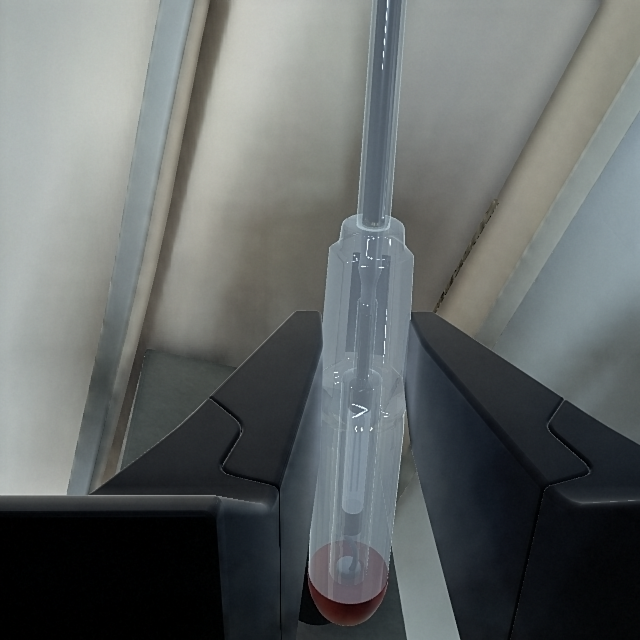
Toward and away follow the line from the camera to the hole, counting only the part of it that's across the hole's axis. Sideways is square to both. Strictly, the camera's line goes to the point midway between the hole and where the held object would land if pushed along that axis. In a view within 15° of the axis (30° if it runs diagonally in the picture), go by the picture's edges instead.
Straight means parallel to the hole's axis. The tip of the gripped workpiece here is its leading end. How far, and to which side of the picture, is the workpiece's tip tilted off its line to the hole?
18° to the right
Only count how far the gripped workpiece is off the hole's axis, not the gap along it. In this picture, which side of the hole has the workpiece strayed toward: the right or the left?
It has strayed toward the right.
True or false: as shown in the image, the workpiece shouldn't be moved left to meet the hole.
False
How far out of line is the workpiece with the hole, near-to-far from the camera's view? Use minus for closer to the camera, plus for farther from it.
-9 mm
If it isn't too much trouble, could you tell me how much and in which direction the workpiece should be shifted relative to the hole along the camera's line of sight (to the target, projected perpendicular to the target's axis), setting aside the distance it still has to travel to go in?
9 mm away from the camera
